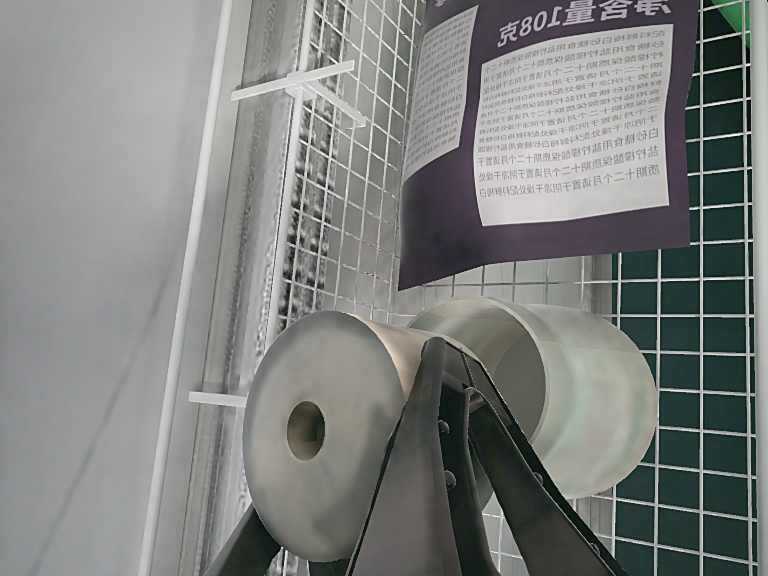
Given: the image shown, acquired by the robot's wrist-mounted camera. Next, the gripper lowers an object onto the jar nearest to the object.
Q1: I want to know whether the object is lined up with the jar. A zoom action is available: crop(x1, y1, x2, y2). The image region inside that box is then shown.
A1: crop(130, 106, 600, 576)
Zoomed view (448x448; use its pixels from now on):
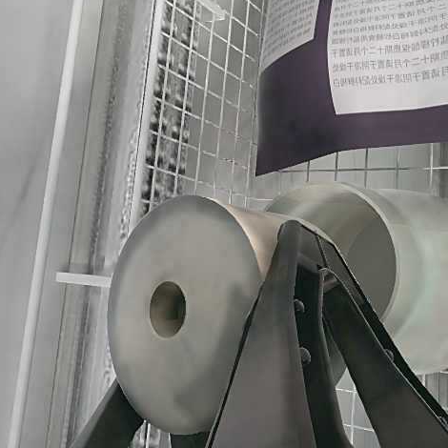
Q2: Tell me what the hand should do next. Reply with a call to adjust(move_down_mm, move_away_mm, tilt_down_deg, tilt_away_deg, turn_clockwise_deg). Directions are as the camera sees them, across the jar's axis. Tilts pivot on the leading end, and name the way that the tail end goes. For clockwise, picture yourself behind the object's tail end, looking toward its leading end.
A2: adjust(-12.5, -7.4, -1, -9, 0)
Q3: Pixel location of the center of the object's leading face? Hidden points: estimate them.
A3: (274, 311)
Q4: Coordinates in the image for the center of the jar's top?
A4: (314, 266)
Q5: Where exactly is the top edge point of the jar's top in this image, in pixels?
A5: (319, 179)
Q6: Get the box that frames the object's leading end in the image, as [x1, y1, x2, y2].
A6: [206, 216, 357, 414]
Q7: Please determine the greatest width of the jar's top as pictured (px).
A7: 178
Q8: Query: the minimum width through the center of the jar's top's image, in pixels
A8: 158
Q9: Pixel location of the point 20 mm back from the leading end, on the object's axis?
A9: (220, 310)
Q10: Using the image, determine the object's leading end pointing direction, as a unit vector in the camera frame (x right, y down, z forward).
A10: [0.68, 0.18, 0.72]
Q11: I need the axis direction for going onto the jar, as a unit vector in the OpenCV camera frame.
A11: [0.55, 0.19, 0.81]
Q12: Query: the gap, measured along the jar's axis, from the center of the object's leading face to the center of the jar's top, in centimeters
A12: 0.65
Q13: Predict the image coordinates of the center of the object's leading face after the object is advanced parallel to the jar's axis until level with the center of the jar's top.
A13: (286, 311)
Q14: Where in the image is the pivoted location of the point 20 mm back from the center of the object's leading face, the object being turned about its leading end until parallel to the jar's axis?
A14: (230, 310)
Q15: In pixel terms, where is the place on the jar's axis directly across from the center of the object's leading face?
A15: (302, 264)
